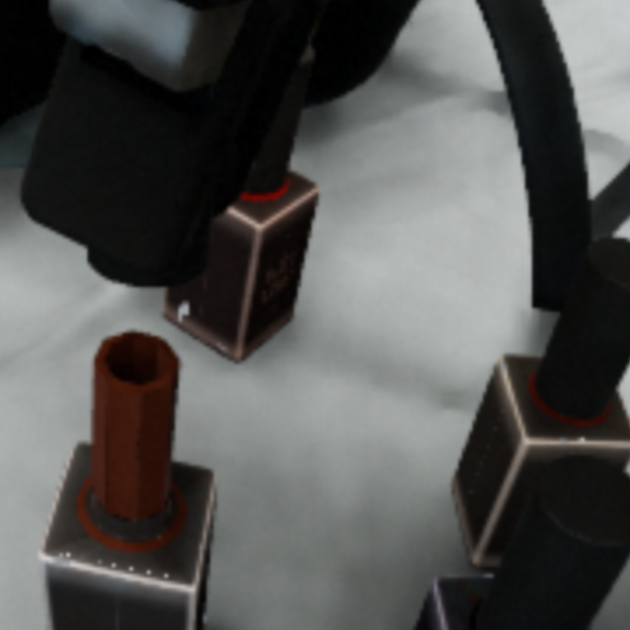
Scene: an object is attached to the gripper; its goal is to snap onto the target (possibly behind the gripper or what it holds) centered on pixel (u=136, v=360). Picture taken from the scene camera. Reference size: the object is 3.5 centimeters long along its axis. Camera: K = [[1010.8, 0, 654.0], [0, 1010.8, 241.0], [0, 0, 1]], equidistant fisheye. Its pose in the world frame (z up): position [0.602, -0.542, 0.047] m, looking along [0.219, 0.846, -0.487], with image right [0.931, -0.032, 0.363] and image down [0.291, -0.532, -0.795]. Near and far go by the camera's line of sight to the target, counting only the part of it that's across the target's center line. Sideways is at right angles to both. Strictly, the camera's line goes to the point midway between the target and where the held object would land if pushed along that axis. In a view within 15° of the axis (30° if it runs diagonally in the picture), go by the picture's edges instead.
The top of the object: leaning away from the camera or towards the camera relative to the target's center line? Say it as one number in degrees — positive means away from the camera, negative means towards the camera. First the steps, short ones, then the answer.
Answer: Bottom at (148, 259)
10 mm back along its center line: (151, 189)
If it were straight, that would be at (155, 197)
The difference has a component of 9.3 px away from the camera
At about 4.44 px/mm, that's 9.3 / 4.44 = 2.1 mm
Its top leans asin(2.1 / 10) = 12° that way, so its bottom points towards the camera
Answer: +12
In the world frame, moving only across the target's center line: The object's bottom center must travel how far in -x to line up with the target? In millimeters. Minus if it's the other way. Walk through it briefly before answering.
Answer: Move right ≈ -0.5 mm, along [0.95, 0.32, 0.00]
Move away from the camera ≈ -2.5 mm, along [-0.32, 0.95, 0.00]
x: -0.5 × 0.95 + -2.5 × -0.32 = 0.3 mm
Answer: -0.3
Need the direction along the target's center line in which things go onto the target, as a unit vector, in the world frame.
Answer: [0.00, 0.00, -1.00]
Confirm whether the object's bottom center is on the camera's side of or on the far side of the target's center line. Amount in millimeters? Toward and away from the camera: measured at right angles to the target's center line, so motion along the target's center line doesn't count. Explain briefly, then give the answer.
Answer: Bottom at (148, 259), target at (136, 360)
Gap along the axis ≈ 16.1 mm
Pushed straight on, it lands at (141, 348)
Its miss has a component of 12.3 px away from the camera
Scale that way ≈ 4.86 px/mm
Offset = 12.3 / 4.86 = 2.5 mm
Answer: 2.5 mm to the far side
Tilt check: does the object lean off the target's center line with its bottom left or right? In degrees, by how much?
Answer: 4° right
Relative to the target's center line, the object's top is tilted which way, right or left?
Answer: left
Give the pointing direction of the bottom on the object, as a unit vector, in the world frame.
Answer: [0.13, -0.18, -0.98]
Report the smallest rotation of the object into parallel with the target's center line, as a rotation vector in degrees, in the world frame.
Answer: [10, 8, 0]
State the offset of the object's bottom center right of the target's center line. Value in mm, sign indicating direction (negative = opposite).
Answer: +0.5
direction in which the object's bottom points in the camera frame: [-0.22, 0.91, 0.35]
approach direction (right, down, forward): [-0.36, 0.79, 0.49]
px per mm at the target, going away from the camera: 4.9
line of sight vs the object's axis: 64°
